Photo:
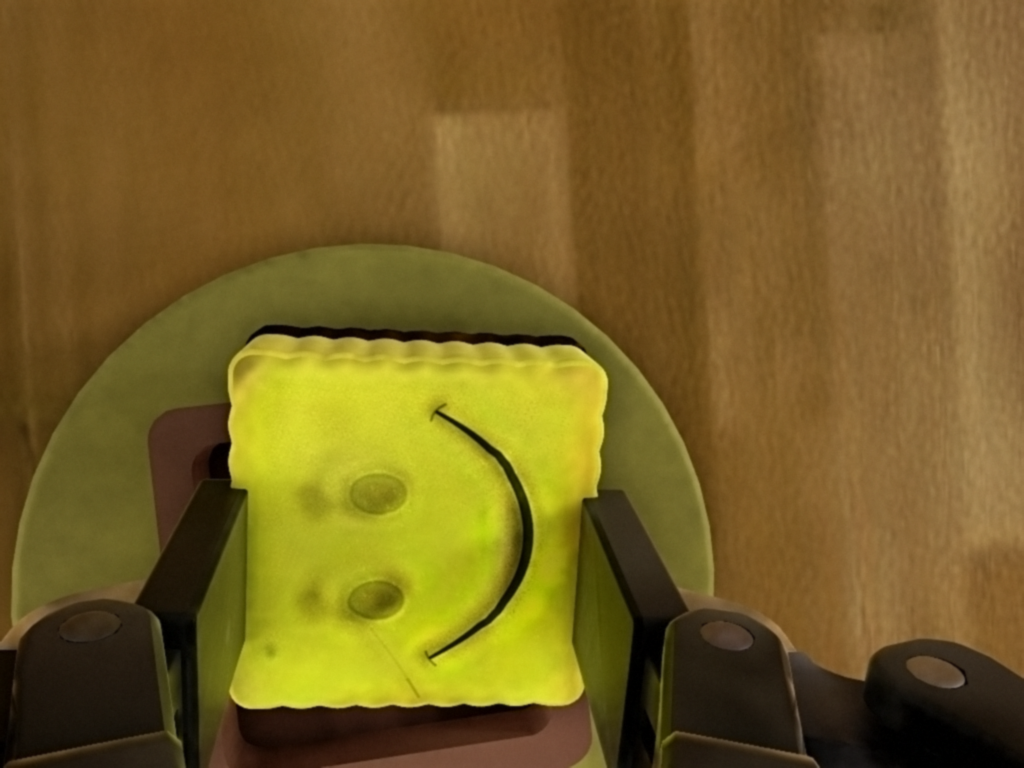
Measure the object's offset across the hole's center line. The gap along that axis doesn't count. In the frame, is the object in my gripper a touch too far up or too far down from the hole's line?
up
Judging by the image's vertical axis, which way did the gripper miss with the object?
Up
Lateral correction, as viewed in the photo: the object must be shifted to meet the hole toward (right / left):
Left
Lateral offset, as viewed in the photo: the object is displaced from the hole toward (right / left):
Right
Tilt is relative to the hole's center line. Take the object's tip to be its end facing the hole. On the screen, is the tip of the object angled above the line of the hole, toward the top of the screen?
Yes
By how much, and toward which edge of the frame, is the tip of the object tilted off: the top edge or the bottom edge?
10.6° toward the top edge
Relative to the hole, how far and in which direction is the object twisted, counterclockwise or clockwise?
It's twisted 8.1° clockwise.
